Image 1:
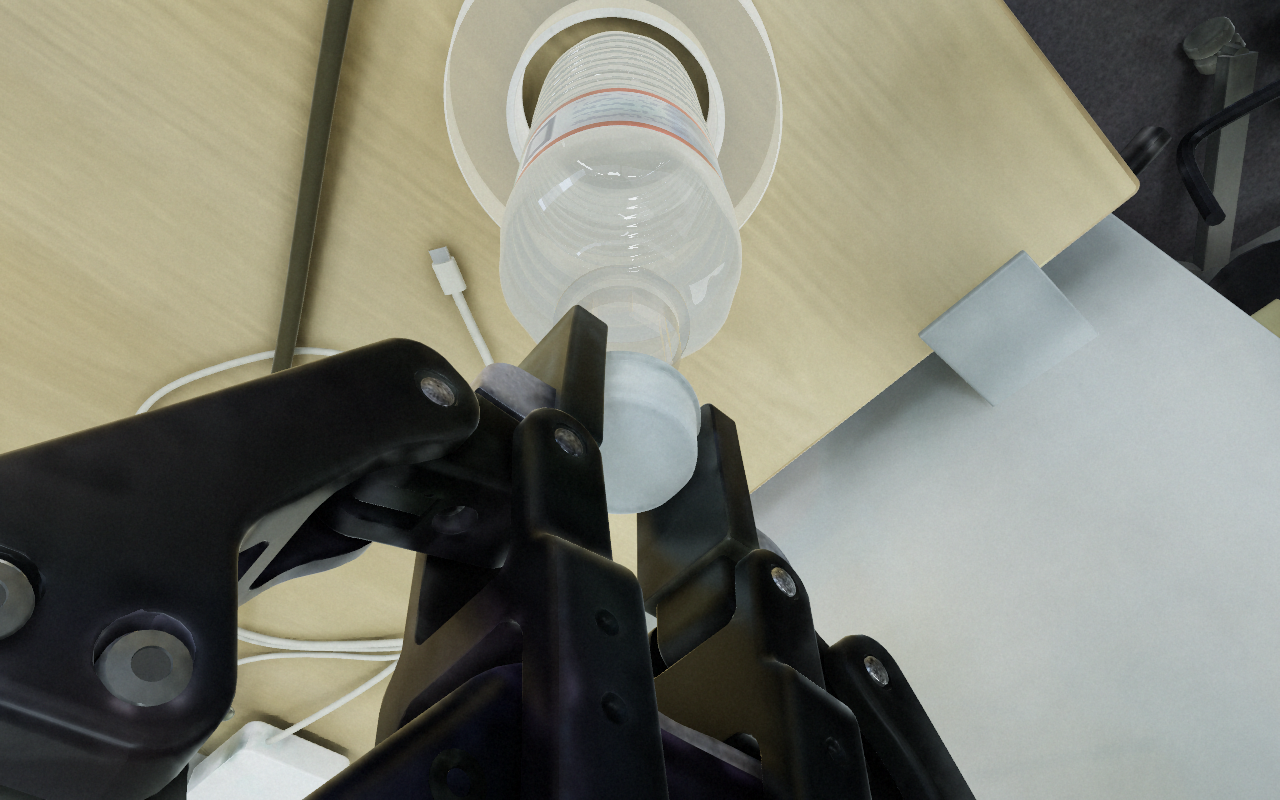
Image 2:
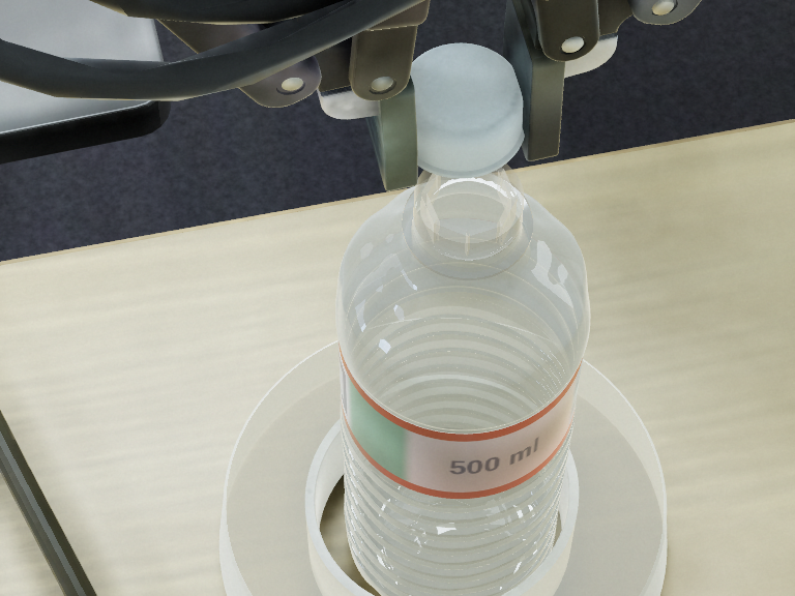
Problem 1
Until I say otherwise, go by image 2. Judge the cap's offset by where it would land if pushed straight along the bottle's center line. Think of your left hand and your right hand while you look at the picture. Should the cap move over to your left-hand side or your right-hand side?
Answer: It should move over to the right-hand side.

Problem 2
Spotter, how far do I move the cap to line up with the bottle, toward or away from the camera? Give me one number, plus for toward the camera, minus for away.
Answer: +1.4 mm

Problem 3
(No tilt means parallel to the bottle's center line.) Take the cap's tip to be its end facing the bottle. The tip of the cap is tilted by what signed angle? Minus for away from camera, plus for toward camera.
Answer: -1.9°

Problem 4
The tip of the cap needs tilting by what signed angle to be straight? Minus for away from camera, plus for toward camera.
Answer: +1.9°

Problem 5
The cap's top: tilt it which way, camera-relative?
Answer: Away from the camera.
